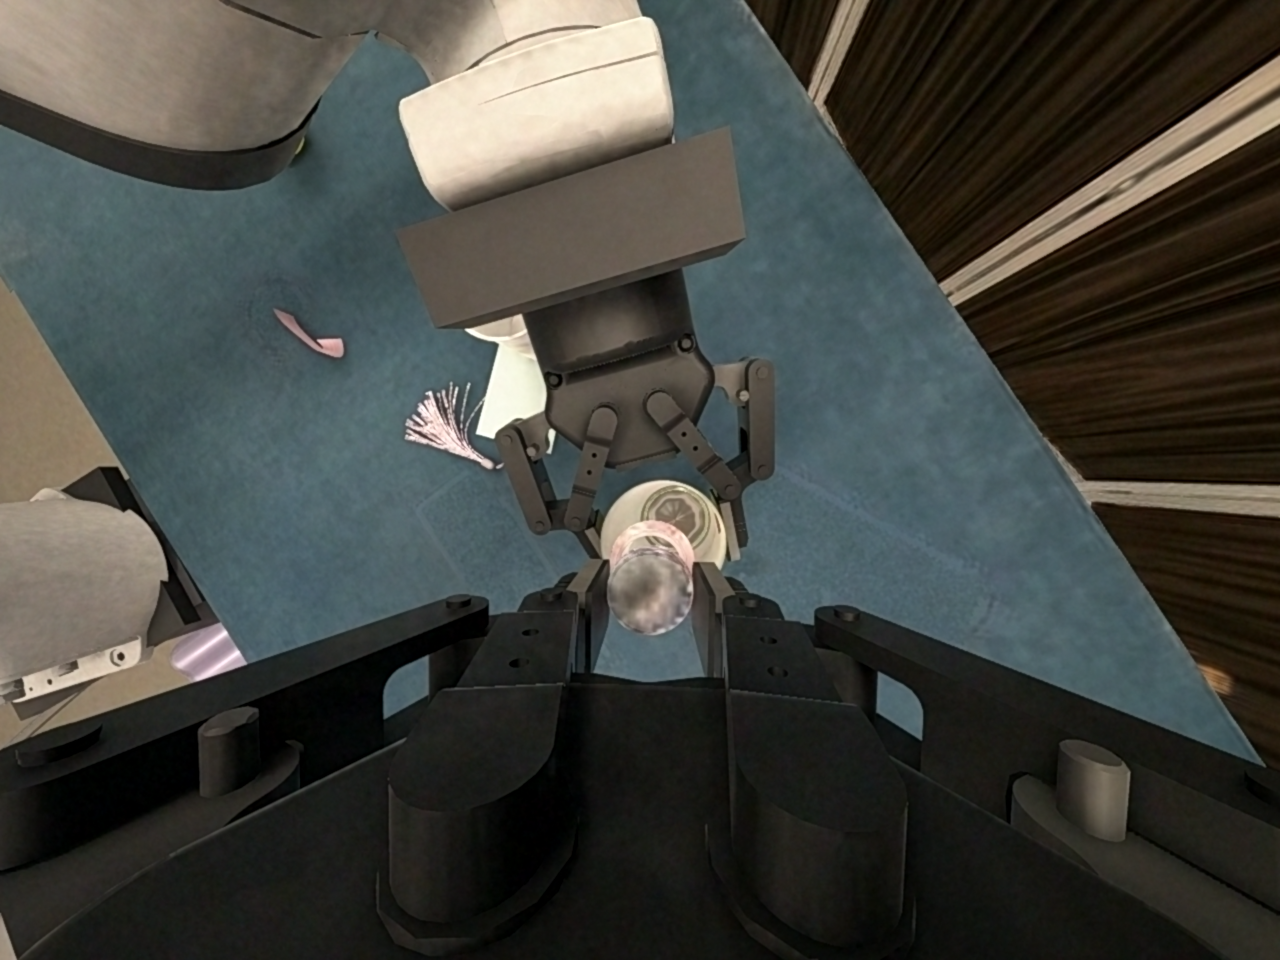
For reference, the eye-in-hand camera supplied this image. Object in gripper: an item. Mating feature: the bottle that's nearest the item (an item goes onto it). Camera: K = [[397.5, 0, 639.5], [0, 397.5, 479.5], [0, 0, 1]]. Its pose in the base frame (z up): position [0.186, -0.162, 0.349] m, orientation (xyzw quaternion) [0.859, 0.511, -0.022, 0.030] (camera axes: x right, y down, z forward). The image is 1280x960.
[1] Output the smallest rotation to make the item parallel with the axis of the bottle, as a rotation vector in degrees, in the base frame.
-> [2, -1, 0]
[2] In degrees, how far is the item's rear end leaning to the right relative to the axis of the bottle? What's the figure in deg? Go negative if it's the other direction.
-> 2
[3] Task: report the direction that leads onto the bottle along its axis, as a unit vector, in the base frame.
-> [0.00, 0.00, -1.00]
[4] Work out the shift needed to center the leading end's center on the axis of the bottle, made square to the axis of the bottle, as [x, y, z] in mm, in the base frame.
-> [-5.0, 2.1, 0.0]
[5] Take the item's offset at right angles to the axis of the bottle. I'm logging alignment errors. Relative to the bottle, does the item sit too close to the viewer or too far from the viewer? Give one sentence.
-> It sits too far from the viewer.
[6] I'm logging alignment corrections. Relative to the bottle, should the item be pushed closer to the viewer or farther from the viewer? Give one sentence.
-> It should be pushed closer to the viewer.
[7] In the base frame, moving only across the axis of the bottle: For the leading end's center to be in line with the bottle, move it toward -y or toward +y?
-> +y
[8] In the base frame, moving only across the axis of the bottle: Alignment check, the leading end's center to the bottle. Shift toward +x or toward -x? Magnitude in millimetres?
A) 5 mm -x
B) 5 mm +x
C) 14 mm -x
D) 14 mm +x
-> A
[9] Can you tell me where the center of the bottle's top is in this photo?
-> (650, 566)
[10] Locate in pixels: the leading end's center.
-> (651, 586)
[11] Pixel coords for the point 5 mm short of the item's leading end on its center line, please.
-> (651, 591)
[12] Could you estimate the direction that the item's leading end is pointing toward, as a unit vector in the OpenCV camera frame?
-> [0.03, -0.03, 1.00]
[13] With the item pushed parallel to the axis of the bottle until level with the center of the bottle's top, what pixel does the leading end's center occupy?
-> (651, 582)
